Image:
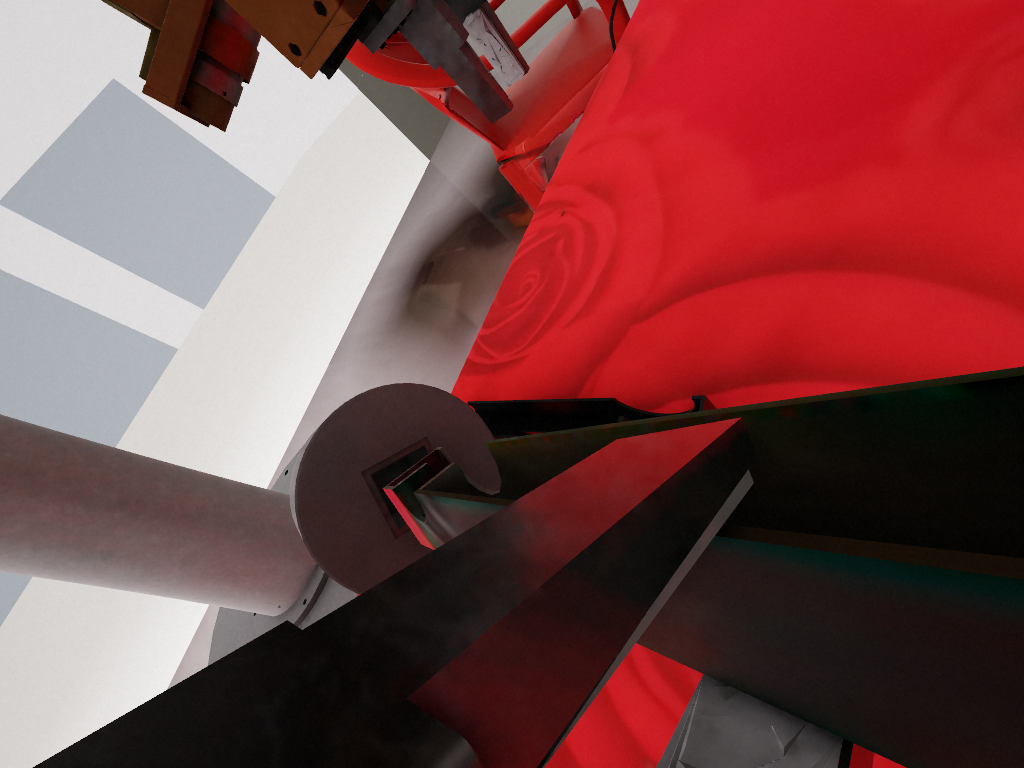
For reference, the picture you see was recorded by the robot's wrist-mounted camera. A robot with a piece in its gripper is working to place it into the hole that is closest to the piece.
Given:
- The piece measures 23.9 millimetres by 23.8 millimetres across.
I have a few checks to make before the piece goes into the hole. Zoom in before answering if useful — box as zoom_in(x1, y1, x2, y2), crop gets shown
zoom_in(300, 360, 520, 580)
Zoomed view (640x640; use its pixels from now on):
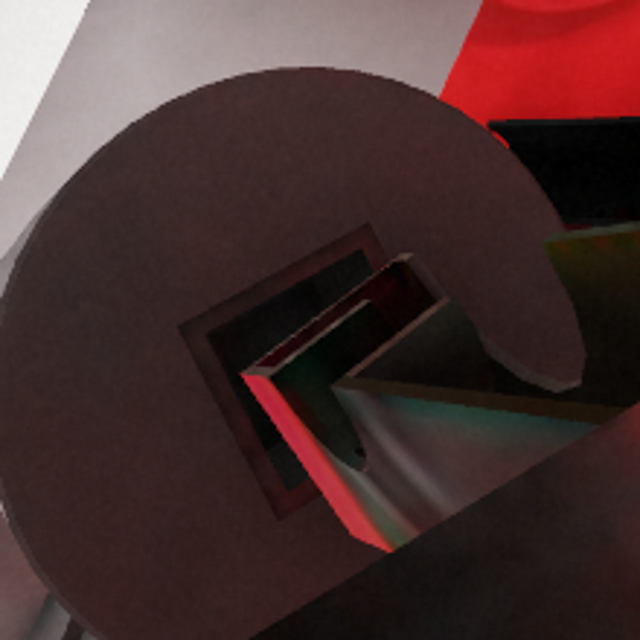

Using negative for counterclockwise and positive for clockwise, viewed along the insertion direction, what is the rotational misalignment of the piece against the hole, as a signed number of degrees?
-7°

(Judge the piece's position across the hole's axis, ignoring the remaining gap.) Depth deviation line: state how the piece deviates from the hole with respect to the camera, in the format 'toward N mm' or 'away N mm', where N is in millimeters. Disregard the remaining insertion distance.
toward 1.5 mm

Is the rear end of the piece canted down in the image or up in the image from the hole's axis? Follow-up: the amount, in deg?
Down, 1°

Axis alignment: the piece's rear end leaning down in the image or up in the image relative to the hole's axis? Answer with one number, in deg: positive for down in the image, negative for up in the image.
+1

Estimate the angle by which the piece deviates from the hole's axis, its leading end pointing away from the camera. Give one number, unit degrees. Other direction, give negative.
-1

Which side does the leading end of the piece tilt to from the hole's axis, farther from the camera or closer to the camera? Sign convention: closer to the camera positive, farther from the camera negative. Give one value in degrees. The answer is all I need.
+1

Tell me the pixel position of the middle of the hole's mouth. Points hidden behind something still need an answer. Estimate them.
[325, 366]

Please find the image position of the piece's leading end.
[376, 391]

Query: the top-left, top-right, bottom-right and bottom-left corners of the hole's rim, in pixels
[204, 334], [361, 247], [437, 396], [287, 492]

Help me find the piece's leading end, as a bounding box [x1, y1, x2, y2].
[240, 254, 500, 535]

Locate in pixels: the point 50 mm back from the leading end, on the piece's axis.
[558, 416]

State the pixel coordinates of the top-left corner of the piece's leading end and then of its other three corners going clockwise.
[240, 373], [399, 254], [500, 406], [351, 535]

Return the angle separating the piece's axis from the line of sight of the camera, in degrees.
19°

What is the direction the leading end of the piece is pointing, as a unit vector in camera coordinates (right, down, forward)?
[-0.49, 0.17, 0.86]

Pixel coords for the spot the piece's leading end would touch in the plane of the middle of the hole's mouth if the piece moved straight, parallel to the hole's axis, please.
[312, 384]

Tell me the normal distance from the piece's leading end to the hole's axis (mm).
3.0 mm
